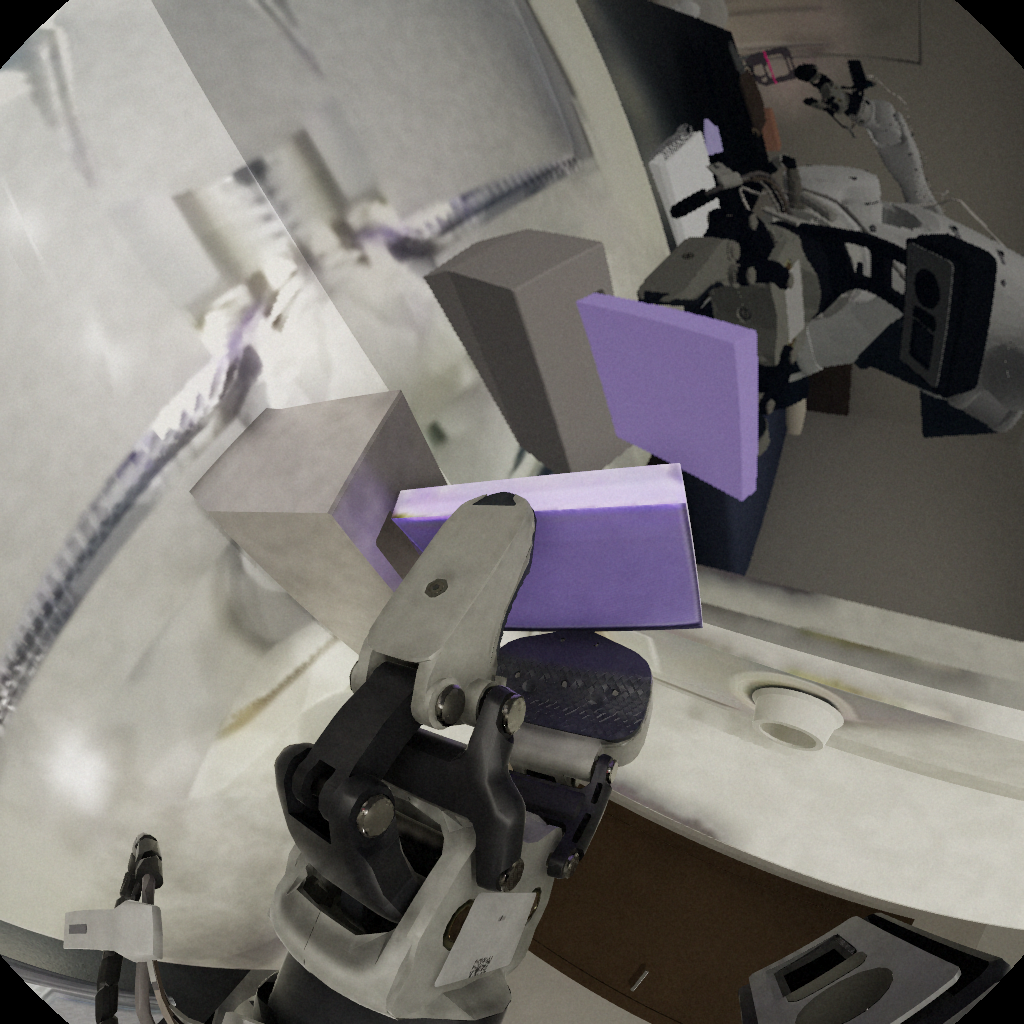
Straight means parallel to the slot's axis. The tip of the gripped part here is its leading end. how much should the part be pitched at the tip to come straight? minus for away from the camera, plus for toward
+7°

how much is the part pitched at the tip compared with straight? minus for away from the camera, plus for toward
-7°

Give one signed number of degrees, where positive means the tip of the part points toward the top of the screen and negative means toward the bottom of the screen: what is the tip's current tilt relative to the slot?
-4

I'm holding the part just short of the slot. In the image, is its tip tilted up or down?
Down

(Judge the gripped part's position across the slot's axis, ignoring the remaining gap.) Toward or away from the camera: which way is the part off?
Away from the camera

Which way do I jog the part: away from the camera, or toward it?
toward

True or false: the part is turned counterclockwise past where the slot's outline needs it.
True

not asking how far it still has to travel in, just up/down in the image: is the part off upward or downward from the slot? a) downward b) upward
b

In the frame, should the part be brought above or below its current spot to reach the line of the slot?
Below
